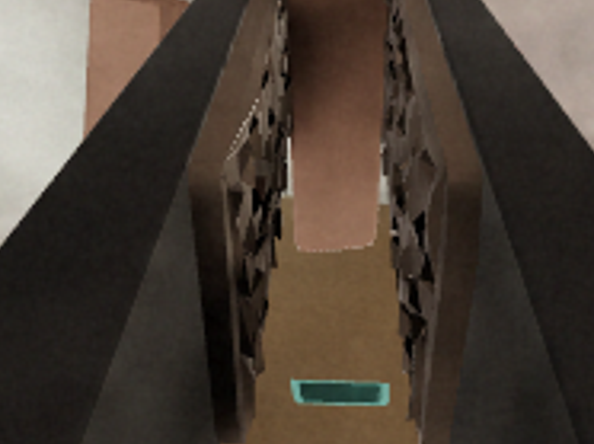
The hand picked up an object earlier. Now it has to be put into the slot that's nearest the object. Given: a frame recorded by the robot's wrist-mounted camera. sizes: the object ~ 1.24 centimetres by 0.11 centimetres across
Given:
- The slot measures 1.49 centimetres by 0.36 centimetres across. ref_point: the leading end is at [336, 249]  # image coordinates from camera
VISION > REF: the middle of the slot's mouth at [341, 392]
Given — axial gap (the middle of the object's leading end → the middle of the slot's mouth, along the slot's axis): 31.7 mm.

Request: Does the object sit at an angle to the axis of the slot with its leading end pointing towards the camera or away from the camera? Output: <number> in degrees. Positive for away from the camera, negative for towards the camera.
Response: 0.0

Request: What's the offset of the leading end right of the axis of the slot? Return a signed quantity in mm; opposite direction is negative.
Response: -6.8

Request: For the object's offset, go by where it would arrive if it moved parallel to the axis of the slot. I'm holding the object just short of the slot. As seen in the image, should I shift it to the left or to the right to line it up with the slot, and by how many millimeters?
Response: To the right, 6.8 mm

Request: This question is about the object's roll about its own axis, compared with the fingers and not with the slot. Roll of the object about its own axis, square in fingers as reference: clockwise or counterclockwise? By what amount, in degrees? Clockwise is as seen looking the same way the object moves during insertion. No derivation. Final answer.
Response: 8.6° counterclockwise

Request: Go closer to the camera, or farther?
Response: Closer.

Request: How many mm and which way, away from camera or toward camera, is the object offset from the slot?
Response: 2.3 mm away from the camera.

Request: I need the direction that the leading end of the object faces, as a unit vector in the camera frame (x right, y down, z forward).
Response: [0.00, 0.83, 0.56]

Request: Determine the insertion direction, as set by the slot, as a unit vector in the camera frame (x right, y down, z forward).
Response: [-0.15, 0.80, 0.58]

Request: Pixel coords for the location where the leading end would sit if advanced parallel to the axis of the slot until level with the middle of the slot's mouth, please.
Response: [307, 369]

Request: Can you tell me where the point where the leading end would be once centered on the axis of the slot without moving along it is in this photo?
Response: [377, 274]
